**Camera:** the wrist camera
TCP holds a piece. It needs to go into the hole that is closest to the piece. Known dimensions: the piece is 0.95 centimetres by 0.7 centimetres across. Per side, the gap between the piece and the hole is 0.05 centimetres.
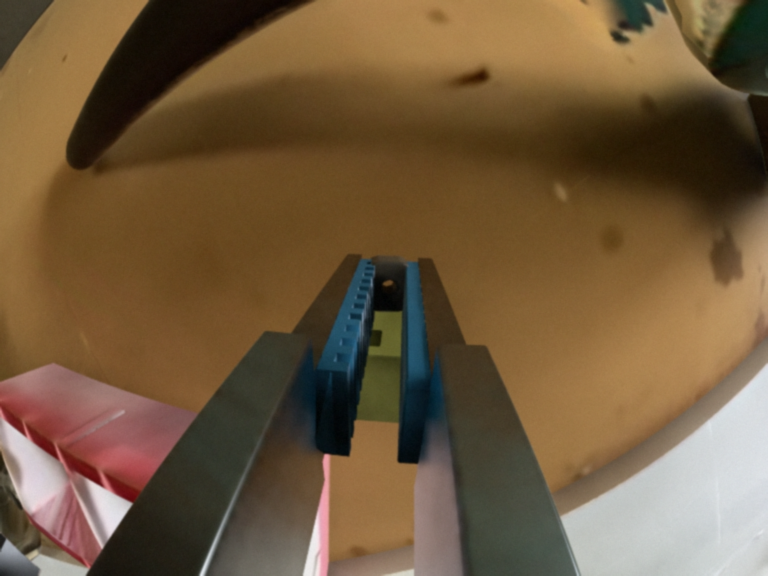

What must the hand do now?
Tilt the piece's rear end 9° towards the camera, pivoting on its leading end. Roll it 8° clockwise, as seen from its rear end. Shift the piece 6 mm left and 6 mm away from the camera. Then push it straight in.
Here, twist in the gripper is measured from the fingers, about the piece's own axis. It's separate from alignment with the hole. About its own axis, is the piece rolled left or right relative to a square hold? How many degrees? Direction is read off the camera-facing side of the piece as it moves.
8° right
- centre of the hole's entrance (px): (363, 337)
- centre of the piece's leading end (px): (386, 306)
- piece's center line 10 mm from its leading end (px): (388, 268)
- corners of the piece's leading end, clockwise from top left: (368, 301), (402, 301), (406, 312), (369, 312)
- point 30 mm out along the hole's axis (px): (363, 237)
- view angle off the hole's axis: 54°
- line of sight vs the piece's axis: 68°
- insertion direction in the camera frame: [-0.03, 0.88, 0.47]
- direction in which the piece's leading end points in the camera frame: [-0.04, 0.94, 0.33]
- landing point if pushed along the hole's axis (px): (385, 350)
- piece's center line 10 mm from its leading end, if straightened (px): (388, 270)
